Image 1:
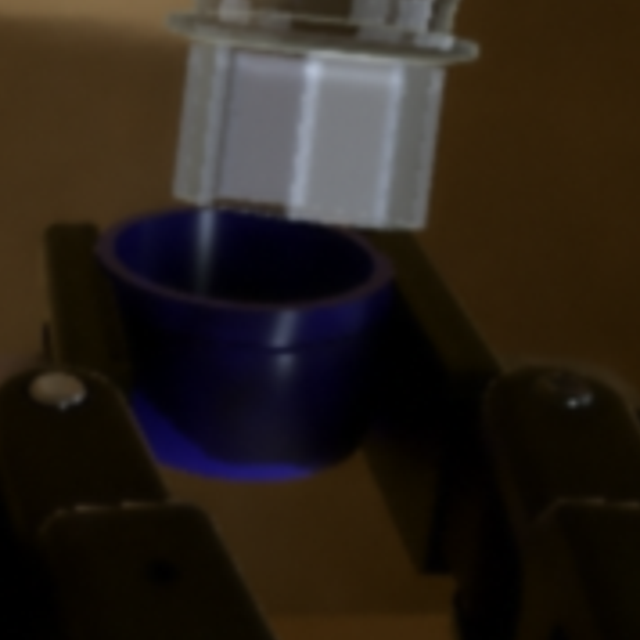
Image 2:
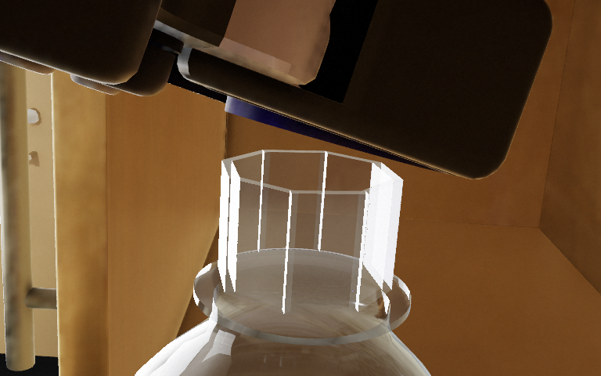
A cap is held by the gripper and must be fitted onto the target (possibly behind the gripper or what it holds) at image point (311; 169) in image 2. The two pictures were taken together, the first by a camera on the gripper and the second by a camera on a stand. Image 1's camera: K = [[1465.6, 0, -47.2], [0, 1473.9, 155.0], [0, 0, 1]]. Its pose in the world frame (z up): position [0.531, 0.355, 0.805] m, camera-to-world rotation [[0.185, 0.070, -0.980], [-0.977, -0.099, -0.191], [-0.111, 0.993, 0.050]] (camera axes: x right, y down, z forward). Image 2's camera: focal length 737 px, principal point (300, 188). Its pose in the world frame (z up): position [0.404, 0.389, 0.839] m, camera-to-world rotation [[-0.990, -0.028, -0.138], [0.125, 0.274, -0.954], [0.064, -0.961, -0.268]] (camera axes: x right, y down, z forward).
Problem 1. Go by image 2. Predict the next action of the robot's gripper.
Tilt the cap's tail end 12° left and 11° closer to the camera, pivoting on its leading end. Move the cap 0.003 m left and 0.004 m farther from the camera. Then push it straight on.
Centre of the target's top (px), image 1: (295, 211)
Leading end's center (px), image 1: (242, 252)
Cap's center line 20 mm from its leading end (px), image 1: (229, 424)
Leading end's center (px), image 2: (335, 141)
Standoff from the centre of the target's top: 0.005 m
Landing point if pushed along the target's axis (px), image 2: (333, 178)
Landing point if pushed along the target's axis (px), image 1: (247, 205)
